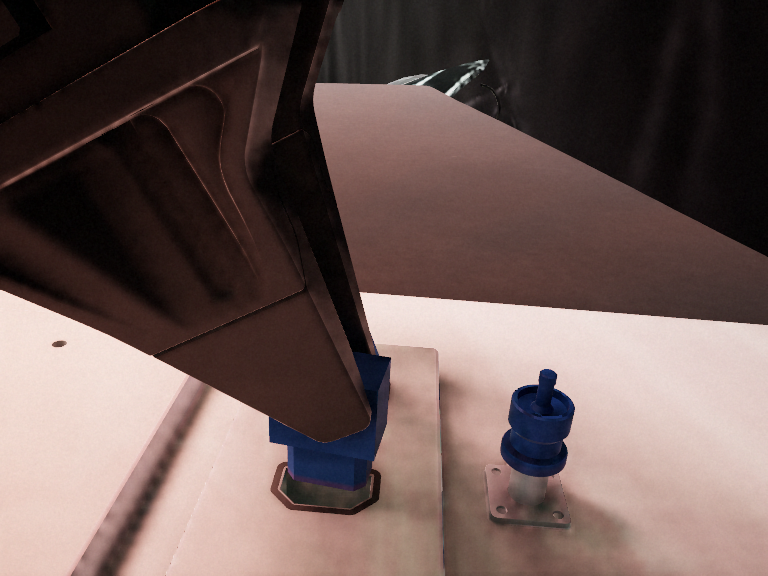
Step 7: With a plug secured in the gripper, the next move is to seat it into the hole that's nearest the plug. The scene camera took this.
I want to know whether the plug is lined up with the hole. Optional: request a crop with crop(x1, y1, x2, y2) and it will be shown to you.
crop(260, 386, 450, 576)
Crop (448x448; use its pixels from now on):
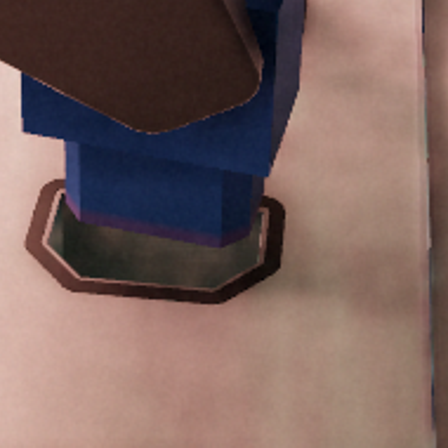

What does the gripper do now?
It's lined up and straight, so guide it straight in.

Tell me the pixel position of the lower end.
(162, 204)

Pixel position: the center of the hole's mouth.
(154, 240)

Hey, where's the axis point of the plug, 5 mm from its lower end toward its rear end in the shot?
(163, 159)

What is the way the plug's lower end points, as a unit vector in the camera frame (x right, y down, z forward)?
[-0.05, 0.90, 0.43]

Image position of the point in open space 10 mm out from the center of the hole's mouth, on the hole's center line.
(157, 150)

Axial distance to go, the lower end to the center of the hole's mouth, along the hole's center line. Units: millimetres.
4 mm

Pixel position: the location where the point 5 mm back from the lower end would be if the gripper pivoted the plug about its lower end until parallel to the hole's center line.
(163, 159)

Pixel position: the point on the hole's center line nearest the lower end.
(155, 207)

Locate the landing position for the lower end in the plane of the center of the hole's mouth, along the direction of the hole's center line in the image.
(161, 236)
